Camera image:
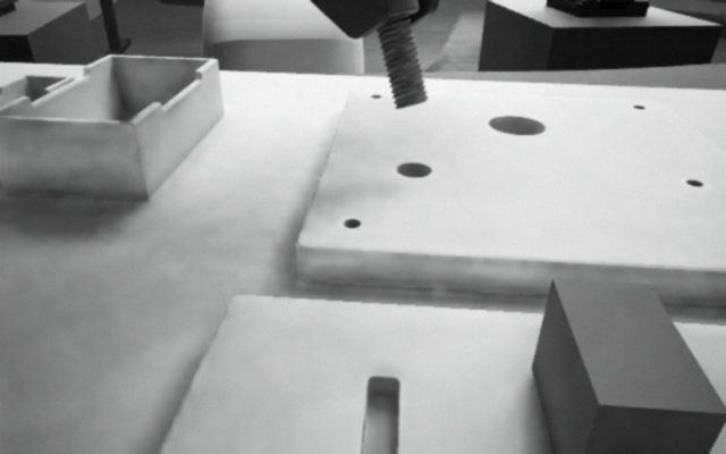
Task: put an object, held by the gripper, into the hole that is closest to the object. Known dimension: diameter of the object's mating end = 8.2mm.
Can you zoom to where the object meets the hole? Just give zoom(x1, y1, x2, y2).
zoom(270, 0, 530, 260)
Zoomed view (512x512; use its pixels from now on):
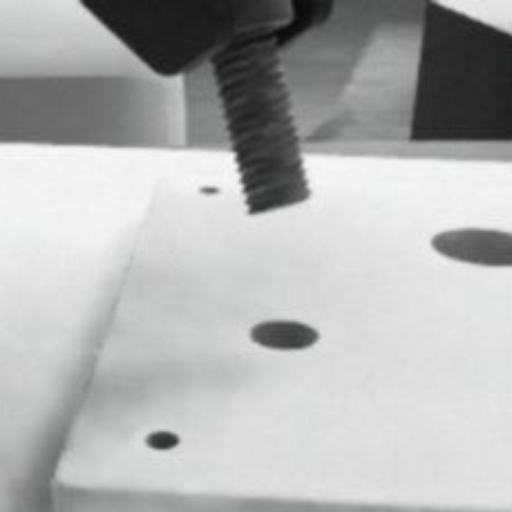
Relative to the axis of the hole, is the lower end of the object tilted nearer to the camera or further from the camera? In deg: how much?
Nearer, 14°
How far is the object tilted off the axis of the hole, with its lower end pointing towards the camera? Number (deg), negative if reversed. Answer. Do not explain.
14
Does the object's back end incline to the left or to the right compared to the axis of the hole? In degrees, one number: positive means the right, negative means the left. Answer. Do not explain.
-17
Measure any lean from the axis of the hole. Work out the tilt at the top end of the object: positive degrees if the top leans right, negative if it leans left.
-17°
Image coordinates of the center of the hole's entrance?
[284, 334]
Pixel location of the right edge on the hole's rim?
[318, 336]
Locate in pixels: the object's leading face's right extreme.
[314, 197]
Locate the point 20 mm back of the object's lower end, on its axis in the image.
[239, 35]
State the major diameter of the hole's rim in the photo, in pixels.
69 px
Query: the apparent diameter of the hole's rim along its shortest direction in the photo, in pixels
28 px
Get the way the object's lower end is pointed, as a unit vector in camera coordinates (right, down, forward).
[0.26, 0.93, 0.25]
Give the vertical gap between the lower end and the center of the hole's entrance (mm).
17.4 mm
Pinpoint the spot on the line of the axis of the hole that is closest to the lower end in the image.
[293, 203]
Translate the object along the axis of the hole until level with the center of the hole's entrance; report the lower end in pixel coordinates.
[272, 338]
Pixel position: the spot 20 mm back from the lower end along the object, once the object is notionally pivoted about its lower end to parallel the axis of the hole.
[291, 30]
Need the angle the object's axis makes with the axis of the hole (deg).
22°
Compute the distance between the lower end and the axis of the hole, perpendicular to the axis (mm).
2.1 mm
